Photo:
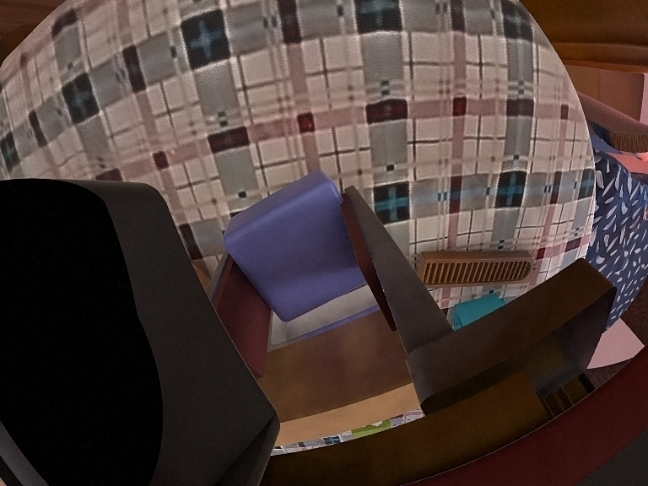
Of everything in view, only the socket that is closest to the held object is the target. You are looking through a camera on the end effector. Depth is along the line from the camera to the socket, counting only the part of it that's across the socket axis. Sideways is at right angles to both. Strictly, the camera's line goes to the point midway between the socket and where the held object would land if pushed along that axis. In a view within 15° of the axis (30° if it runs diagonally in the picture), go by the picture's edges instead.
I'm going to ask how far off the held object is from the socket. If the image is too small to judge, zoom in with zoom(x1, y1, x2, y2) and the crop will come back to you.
zoom(220, 150, 470, 400)
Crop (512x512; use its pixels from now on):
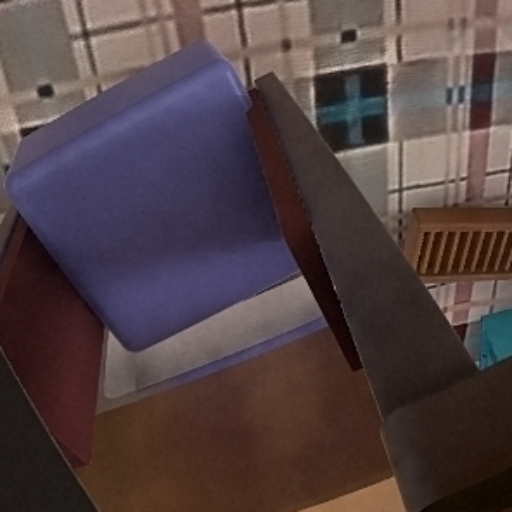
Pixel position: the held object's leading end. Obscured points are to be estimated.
[218, 282]
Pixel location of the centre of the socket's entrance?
[206, 314]
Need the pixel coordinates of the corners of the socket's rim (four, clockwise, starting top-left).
[110, 313], [300, 230], [330, 313], [103, 401]
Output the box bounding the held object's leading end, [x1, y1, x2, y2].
[125, 210, 327, 361]
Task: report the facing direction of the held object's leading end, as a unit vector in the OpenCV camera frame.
[0.44, 0.78, 0.45]
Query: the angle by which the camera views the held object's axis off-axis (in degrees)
55 degrees
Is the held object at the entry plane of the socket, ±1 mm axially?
No
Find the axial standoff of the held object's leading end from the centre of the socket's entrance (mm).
4.5 mm
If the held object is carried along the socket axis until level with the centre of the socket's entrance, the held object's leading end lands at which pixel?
[228, 298]
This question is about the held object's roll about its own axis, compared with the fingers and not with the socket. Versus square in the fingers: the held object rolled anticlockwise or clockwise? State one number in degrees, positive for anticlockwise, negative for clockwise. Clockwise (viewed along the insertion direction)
8
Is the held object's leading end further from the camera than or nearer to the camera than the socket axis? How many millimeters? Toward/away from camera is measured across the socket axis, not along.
Further, 0.4 mm
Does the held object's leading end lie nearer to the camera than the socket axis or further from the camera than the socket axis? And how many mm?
Further, 0.4 mm
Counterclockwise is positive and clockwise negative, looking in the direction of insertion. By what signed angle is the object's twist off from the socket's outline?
+7°
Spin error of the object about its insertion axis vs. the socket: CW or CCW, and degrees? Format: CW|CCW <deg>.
CCW 7
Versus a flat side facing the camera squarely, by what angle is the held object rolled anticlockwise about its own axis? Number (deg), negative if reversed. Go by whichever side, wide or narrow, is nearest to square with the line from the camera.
-7
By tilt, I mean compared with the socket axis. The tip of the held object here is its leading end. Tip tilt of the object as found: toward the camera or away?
As found, the tip is tilted 2° toward the camera.
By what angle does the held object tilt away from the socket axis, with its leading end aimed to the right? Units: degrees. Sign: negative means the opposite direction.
-1
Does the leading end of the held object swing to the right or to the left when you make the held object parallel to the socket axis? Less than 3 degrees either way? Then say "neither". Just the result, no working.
neither
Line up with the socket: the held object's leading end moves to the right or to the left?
Left
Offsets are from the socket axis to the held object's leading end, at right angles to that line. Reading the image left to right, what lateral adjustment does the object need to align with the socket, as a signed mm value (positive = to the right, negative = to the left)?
-5.2 mm
